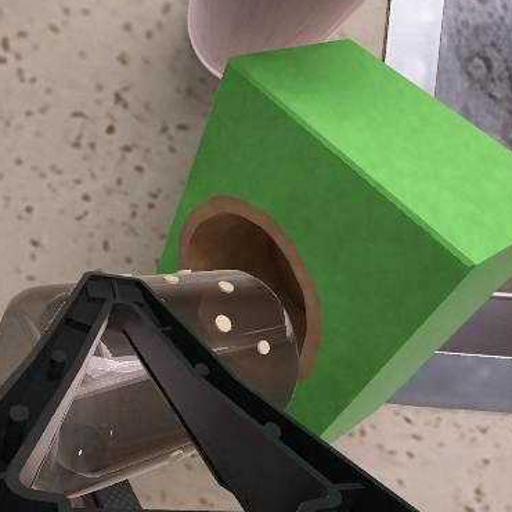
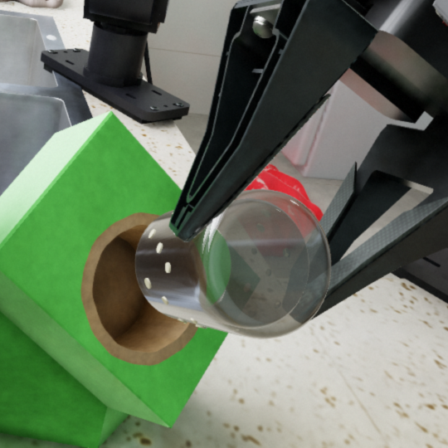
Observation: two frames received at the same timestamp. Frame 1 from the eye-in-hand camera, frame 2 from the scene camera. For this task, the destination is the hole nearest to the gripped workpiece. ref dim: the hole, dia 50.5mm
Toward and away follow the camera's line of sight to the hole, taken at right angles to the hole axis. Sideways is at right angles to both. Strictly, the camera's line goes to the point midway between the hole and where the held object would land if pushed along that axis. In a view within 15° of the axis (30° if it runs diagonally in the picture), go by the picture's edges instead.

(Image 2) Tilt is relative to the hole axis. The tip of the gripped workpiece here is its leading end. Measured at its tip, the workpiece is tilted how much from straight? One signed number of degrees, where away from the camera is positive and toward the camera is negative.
+13°

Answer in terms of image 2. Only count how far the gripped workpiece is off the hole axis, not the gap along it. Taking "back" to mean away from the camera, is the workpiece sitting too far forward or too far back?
too far back

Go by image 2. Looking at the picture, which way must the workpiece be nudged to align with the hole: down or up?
Down
